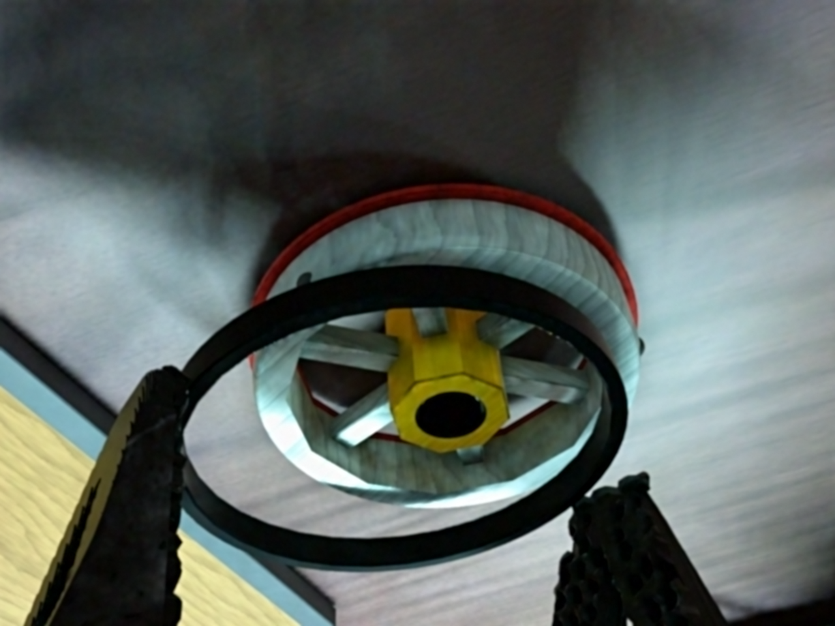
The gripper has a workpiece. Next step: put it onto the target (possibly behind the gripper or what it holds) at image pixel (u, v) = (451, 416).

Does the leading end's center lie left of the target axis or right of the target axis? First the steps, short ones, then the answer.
Leading end at (397, 428), target at (451, 416)
Gap along the axis ≈ 3.9 mm
Pushed straight on, it lands at (396, 410)
Its miss has a component of 54.9 px left
Scale that way ≈ 6.06 px/mm
Offset = 54.9 / 6.06 = 9.1 mm
Final answer: left
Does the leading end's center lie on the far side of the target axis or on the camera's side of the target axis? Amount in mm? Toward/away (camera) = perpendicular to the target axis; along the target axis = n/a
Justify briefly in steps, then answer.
Leading end at (397, 428), target at (451, 416)
Gap along the axis ≈ 3.9 mm
Pushed straight on, it lands at (396, 410)
Its miss has a component of 10.0 px towards the camera
Scale that way ≈ 3.99 px/mm
Offset = 10.0 / 3.99 = 2.5 mm
Final answer: 2.5 mm to the camera's side
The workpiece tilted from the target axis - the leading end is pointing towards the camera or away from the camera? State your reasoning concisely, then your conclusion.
If it were straight, the workpiece would be seen about 50° from end-on
It's seen about 54° from end-on
Its tail end leans 54 - 50 = 4° away from the camera, so its leading end points towards the camera
Final answer: towards
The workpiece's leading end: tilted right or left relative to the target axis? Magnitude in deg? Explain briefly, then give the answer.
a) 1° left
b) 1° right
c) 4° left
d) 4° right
Leading end at (397, 428)
10 mm back along its center line: (404, 481)
If it were straight, that would be at (399, 479)
The difference has a component of 4.4 px right
At about 6.56 px/mm, that's 4.4 / 6.56 = 0.7 mm
Its tail end leans asin(0.7 / 10) = 4° that way, so its leading end points left
Final answer: c
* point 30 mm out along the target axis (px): (469, 578)
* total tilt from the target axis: 5°
